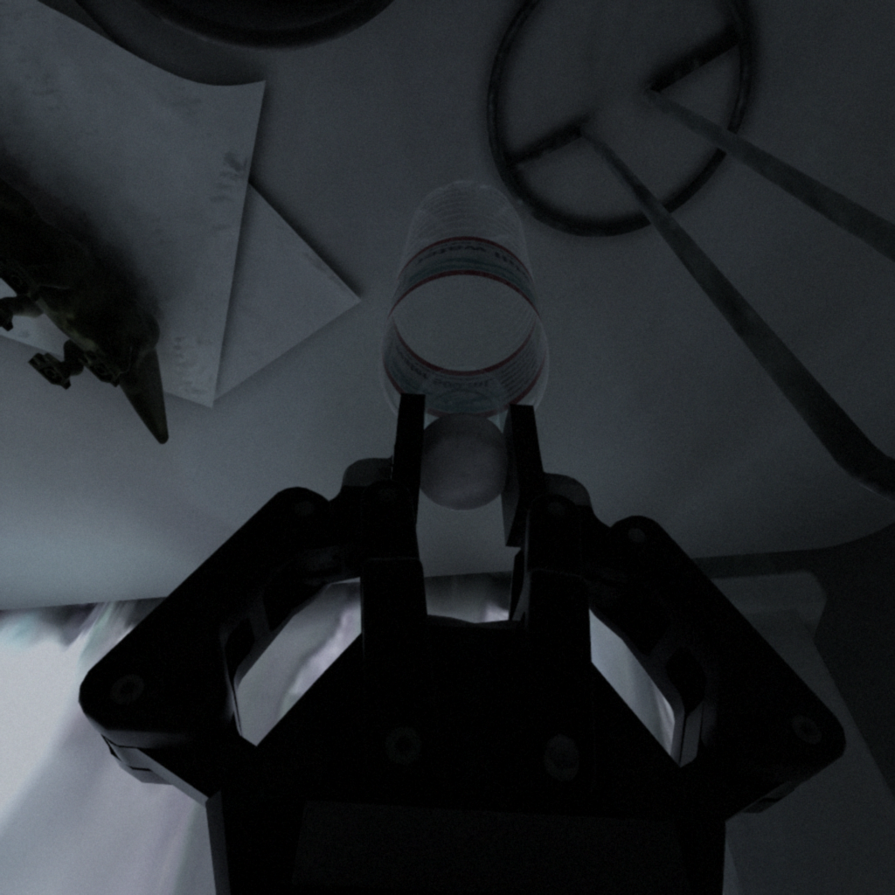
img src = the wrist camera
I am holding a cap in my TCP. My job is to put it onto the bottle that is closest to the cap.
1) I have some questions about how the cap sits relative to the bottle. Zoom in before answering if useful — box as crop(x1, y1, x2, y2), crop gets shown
crop(400, 360, 560, 520)
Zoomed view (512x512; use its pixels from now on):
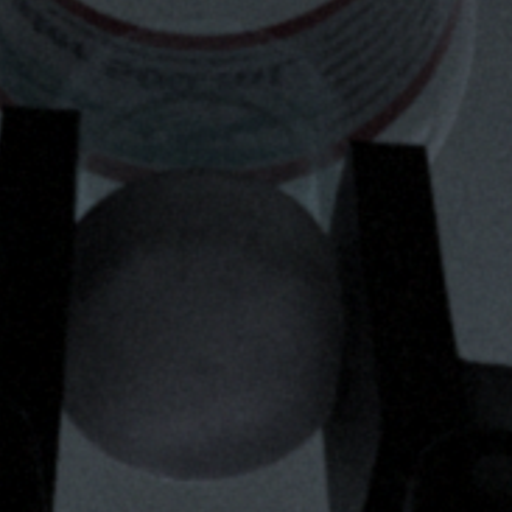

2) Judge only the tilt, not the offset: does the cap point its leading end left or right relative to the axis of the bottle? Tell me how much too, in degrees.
2 deg left

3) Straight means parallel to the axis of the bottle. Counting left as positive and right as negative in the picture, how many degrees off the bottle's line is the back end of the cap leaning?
-2°

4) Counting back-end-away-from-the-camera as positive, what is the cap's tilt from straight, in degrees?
-10 degrees

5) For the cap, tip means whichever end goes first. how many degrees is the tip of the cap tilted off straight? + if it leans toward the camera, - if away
-10°
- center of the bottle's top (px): (197, 202)
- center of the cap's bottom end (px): (195, 301)
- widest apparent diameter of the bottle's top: 282 px
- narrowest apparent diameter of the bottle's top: 225 px
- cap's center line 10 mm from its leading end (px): (199, 356)
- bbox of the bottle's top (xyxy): [58, 84, 337, 309]
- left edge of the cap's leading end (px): (47, 303)
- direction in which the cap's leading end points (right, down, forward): [-0.02, -0.47, 0.88]
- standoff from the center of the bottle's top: 16 mm
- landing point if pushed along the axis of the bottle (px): (196, 203)
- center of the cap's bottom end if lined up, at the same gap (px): (196, 300)
